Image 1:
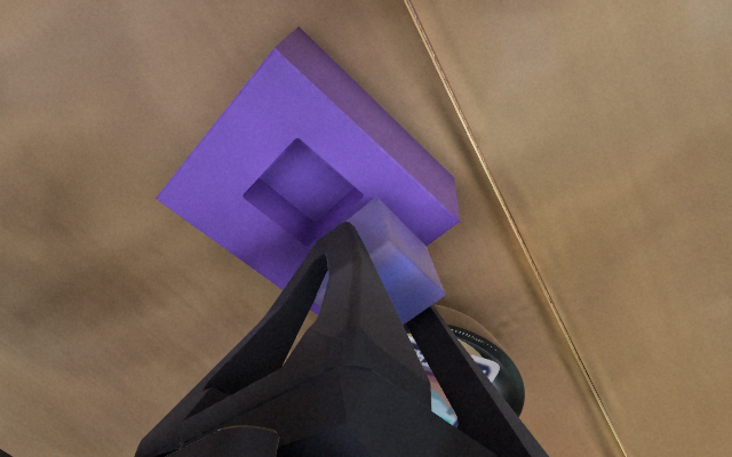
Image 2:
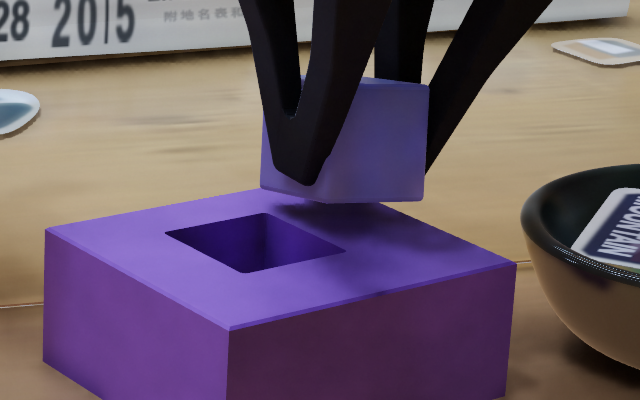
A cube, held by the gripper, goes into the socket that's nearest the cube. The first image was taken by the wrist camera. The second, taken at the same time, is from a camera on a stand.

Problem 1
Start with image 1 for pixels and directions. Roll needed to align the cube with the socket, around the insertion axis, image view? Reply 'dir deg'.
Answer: ccw 6.2
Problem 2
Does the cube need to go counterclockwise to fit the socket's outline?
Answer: Yes
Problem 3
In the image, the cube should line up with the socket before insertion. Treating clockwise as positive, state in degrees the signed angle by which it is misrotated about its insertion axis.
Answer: +6.2°
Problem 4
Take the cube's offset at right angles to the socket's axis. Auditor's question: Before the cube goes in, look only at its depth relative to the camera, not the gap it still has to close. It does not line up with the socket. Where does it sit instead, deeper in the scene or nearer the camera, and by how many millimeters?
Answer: Deeper in the scene, 9.7 mm
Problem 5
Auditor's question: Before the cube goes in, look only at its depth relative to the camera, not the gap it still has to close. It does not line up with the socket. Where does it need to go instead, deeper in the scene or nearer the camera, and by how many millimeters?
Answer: Nearer the camera, 9.7 mm
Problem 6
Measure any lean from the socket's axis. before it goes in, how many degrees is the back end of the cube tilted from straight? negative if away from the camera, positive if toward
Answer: +5.0°
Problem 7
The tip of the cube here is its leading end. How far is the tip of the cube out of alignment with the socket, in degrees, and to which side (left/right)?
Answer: 10.9 degrees, left
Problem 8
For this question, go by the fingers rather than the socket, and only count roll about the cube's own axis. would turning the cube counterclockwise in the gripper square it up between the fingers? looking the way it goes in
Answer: yes
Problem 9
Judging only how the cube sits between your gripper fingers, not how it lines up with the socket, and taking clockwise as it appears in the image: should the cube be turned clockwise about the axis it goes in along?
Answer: No
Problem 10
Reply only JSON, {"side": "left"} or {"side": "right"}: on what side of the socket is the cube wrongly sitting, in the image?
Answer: {"side": "right"}
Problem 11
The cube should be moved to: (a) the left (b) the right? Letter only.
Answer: a
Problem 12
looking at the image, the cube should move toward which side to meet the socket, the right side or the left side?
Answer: the left side
